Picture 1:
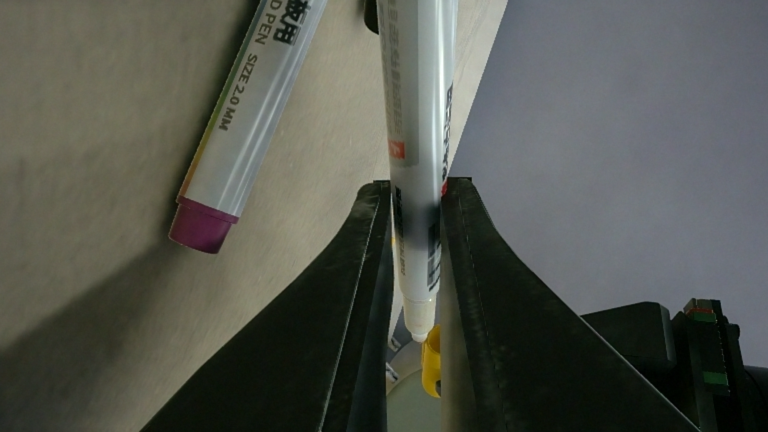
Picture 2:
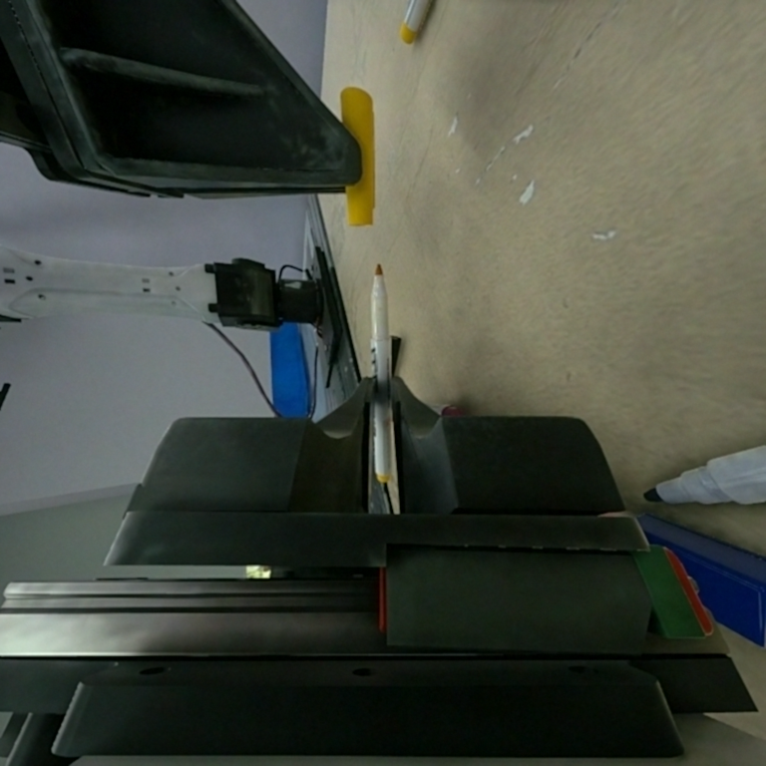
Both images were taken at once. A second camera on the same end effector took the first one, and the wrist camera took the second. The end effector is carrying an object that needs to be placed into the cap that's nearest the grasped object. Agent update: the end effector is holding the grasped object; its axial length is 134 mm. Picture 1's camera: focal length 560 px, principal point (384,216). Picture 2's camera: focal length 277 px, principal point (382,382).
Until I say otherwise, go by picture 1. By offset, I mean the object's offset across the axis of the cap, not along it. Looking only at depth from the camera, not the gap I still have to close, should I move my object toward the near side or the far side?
Toward the far side.
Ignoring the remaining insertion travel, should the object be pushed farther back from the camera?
Yes.
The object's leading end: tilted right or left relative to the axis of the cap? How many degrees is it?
1° right
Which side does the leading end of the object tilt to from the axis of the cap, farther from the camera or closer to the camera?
Closer
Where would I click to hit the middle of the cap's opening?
(443,339)
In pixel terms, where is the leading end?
(419,341)
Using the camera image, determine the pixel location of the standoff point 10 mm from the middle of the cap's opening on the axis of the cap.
(444,327)
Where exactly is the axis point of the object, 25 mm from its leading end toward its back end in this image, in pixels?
(419,300)
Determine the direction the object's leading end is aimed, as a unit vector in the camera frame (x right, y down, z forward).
[0.05, 0.60, 0.80]
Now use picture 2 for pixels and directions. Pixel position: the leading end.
(378,263)
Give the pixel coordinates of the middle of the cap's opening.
(361,225)
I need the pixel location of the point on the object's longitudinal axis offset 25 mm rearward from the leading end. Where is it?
(380,319)
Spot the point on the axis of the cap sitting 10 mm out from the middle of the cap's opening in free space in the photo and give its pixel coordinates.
(361,251)
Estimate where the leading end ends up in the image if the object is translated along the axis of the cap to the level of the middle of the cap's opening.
(378,224)
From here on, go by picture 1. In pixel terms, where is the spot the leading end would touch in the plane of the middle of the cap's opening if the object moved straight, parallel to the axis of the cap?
(419,359)
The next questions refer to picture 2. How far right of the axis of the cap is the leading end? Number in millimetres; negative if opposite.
7
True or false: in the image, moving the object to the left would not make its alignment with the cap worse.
True
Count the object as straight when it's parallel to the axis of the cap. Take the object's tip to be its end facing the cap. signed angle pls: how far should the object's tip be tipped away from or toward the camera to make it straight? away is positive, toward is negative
+2°
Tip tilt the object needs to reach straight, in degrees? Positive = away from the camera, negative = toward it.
+2°
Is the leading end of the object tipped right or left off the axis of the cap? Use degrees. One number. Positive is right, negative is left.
-1
